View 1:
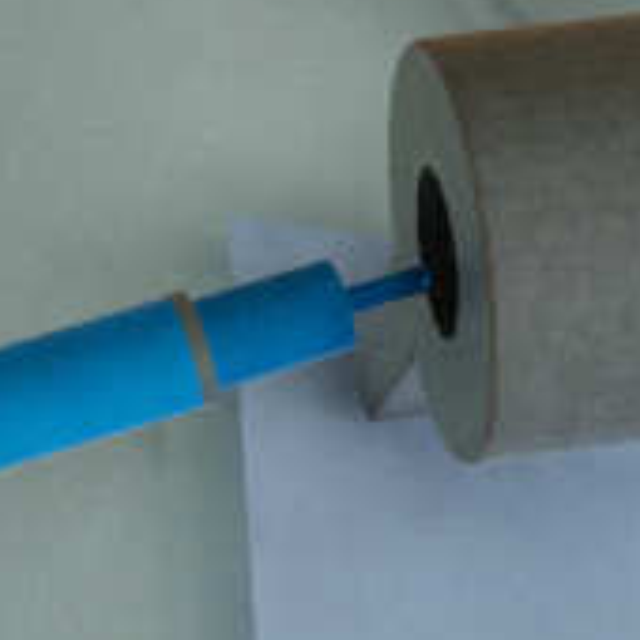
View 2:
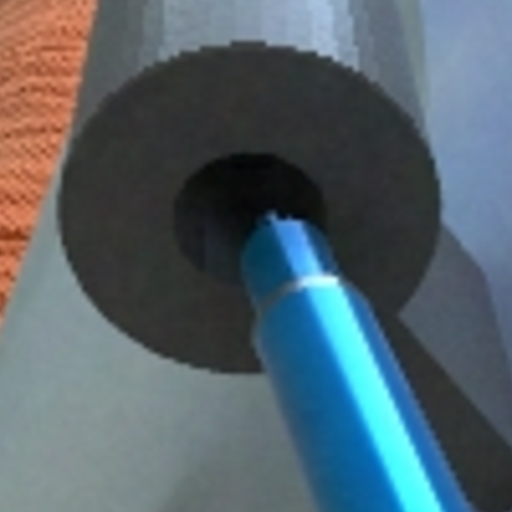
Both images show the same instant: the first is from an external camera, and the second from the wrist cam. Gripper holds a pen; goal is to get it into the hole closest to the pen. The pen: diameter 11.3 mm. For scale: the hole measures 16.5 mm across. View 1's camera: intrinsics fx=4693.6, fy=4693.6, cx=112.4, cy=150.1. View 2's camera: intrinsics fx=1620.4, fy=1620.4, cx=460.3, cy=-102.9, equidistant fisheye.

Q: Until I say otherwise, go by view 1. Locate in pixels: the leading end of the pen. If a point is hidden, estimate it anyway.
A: (431, 275)

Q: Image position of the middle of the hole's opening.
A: (437, 253)

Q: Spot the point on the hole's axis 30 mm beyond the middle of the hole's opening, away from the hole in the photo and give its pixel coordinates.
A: (126, 292)

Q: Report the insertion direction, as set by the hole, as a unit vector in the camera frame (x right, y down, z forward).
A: [0.98, -0.12, 0.14]

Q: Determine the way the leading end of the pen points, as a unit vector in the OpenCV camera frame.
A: [0.95, -0.28, 0.15]

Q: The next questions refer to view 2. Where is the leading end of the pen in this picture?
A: (268, 219)

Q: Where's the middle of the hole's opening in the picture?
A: (250, 221)

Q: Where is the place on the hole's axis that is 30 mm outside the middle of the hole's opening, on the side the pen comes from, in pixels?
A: (255, 389)

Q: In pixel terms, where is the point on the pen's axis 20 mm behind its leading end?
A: (306, 311)

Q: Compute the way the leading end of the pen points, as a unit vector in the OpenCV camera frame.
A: [-0.28, -0.26, 0.92]

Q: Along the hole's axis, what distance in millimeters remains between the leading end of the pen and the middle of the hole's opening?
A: 0.8 mm

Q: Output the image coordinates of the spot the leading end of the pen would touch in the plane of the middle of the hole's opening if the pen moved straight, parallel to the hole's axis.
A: (268, 215)

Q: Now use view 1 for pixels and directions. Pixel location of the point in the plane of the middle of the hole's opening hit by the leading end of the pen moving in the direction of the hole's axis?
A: (440, 274)

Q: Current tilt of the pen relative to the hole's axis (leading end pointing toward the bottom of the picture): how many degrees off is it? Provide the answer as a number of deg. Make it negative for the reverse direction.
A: -10

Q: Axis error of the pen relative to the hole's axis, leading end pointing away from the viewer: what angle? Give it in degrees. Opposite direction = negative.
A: 0

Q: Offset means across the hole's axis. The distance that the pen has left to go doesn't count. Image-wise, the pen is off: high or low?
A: Low

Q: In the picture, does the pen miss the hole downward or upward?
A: It misses downward in the picture.

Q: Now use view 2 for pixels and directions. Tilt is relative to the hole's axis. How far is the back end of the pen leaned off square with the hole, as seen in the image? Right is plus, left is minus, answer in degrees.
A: 9°
